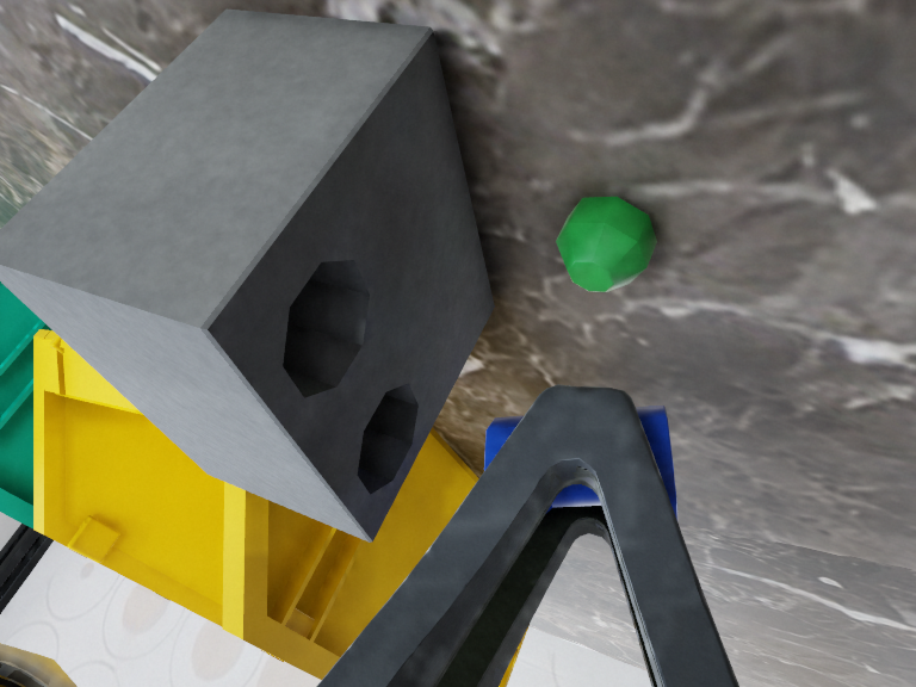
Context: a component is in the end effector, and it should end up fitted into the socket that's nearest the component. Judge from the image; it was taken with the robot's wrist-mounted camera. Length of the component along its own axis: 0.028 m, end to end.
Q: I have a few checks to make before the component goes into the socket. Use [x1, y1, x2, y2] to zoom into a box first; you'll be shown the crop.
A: [240, 237, 690, 687]
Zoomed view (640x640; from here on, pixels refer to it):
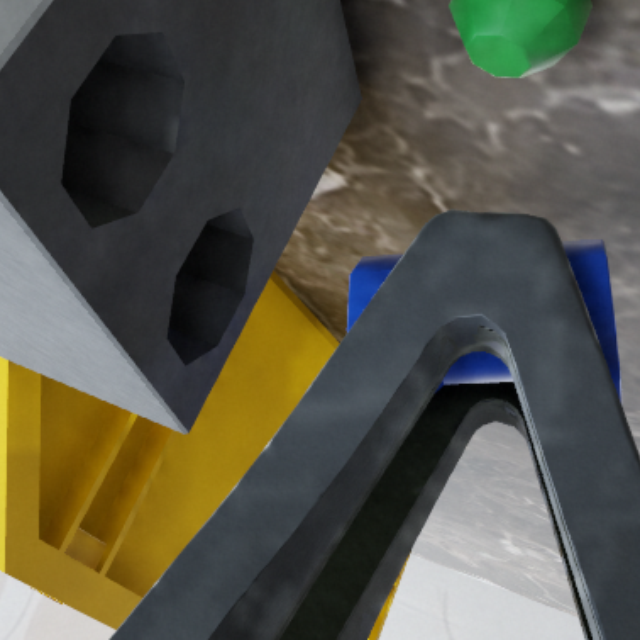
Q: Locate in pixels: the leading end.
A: (364, 335)
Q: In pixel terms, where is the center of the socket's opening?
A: (212, 285)
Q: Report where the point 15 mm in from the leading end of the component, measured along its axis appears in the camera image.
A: (493, 328)
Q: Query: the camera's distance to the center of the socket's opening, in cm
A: 12.1 cm
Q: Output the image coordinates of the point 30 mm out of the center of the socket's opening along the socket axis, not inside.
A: (451, 369)
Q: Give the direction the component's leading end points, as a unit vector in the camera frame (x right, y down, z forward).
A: [-0.96, 0.10, 0.25]
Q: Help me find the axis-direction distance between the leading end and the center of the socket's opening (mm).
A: 18.0 mm
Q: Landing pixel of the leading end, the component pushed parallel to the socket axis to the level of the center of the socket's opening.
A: (230, 289)
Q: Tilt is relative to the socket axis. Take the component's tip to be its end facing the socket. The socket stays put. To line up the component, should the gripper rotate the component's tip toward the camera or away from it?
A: Rotate the tip 3.3° away from the camera.
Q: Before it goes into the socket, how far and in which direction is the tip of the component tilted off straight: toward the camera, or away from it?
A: 3.3° toward the camera
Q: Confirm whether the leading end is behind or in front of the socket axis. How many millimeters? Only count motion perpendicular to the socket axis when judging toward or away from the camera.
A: behind, 5.2 mm
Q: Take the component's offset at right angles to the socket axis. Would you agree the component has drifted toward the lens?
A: No
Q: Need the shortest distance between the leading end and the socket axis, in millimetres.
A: 5.2 mm
